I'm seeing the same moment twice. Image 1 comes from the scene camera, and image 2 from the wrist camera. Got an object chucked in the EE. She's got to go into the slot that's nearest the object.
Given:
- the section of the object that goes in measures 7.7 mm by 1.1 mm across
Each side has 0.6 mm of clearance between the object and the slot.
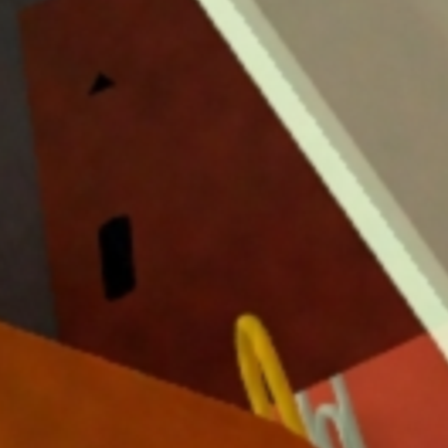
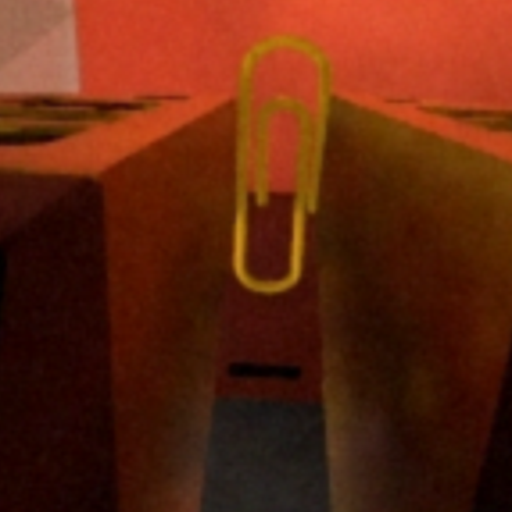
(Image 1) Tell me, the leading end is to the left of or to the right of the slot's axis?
Right
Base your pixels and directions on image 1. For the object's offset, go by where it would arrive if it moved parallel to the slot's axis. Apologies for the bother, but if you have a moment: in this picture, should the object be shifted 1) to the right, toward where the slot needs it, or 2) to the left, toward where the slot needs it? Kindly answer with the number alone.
2
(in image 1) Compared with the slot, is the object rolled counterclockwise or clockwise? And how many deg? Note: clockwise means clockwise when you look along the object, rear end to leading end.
Clockwise, 1 degree
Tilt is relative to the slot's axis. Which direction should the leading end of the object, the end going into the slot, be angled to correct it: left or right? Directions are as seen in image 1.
left
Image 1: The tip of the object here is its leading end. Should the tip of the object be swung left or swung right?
It should be swung left.
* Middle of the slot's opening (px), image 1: (117, 258)
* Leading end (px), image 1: (241, 324)
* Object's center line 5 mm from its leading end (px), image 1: (267, 388)
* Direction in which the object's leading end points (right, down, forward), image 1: [-0.33, -0.79, 0.52]
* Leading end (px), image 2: (266, 291)
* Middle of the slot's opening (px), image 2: (264, 371)
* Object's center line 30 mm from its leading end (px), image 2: (276, 79)
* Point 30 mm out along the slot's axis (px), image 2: (271, 147)
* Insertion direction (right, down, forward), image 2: [-0.01, 0.89, 0.45]
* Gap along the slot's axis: 8 mm
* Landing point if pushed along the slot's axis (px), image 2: (265, 345)
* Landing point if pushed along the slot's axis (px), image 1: (179, 230)
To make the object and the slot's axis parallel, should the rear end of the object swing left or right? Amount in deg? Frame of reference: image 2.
Left, 1 degree
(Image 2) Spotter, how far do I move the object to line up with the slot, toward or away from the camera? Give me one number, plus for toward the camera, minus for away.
+4 mm
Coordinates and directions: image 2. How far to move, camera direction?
4 mm toward the camera.
